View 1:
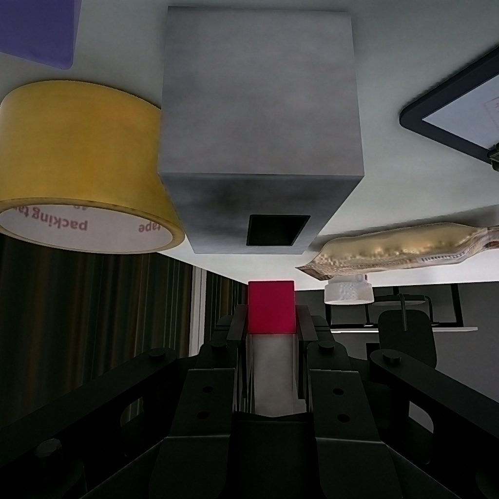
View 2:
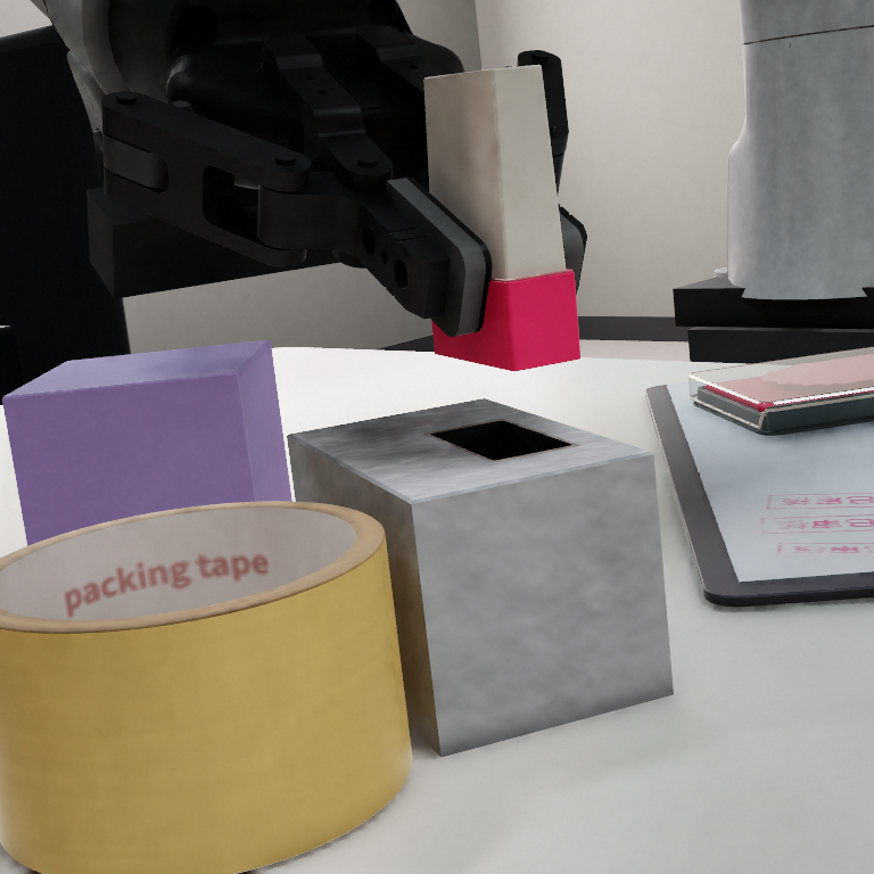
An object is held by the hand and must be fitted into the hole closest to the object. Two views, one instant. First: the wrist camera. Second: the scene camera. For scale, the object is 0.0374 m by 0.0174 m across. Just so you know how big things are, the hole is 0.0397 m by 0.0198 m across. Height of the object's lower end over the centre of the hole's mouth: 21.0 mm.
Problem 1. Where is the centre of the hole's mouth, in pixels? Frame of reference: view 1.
(274,232)
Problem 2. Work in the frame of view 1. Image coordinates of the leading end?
(271,286)
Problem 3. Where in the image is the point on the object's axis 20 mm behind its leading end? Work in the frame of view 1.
(272,334)
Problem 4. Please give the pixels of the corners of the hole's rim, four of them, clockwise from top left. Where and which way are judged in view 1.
(252,216), (307,217), (290,245), (248,244)
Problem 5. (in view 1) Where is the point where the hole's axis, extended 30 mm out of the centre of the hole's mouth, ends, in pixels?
(275,305)
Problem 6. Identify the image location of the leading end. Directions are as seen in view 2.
(505,356)
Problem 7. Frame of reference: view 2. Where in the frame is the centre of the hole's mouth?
(498,439)
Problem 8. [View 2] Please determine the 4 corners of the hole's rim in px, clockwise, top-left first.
(429,434), (502,420), (573,444), (493,460)
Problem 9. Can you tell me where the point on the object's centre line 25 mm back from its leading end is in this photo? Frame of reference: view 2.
(495,246)
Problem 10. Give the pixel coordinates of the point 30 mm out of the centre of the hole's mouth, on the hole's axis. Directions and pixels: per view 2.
(485,313)
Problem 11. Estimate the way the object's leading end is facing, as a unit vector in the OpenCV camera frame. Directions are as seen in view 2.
[0.10, 0.97, 0.22]
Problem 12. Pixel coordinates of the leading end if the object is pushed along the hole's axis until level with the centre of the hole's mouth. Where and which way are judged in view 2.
(514,446)
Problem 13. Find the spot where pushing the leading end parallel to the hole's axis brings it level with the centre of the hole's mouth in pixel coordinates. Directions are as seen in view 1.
(270,239)
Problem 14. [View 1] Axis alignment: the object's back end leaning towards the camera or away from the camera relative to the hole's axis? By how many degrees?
1° away
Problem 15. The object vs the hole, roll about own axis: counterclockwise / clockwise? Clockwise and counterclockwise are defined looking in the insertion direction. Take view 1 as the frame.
counterclockwise
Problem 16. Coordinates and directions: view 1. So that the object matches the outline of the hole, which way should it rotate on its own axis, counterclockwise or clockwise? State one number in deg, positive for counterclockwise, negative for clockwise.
-6
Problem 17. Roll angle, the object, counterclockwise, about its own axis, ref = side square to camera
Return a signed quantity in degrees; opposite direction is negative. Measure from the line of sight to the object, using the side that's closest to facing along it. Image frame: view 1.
0
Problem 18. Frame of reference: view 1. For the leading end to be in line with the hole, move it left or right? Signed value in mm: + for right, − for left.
1.7
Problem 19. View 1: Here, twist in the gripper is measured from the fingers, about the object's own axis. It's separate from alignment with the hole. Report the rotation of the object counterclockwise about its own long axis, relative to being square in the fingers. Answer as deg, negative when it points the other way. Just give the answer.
0
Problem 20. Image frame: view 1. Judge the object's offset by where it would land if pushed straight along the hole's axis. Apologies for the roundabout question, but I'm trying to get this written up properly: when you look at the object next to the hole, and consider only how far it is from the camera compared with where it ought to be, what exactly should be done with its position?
Move it closer to the camera
